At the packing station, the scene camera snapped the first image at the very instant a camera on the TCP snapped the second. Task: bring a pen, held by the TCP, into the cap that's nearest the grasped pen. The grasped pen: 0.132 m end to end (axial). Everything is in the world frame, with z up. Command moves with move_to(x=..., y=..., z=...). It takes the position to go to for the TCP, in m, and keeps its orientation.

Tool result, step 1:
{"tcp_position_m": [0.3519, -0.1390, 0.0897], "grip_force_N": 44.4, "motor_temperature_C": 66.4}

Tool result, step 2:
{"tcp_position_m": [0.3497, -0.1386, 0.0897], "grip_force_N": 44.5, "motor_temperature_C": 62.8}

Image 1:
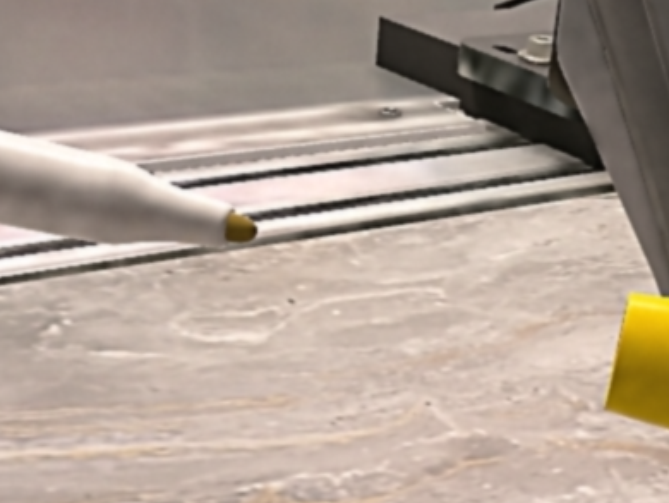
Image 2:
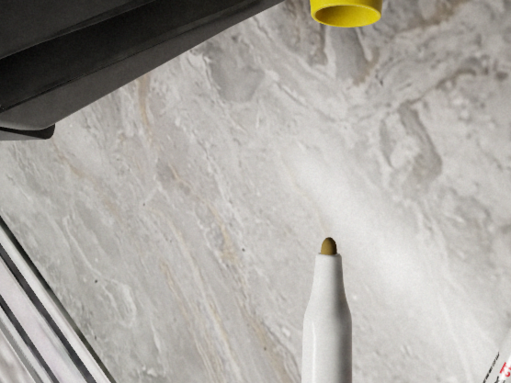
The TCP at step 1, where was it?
[0.3519, -0.1390, 0.0897]

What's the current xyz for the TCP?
[0.3497, -0.1386, 0.0897]
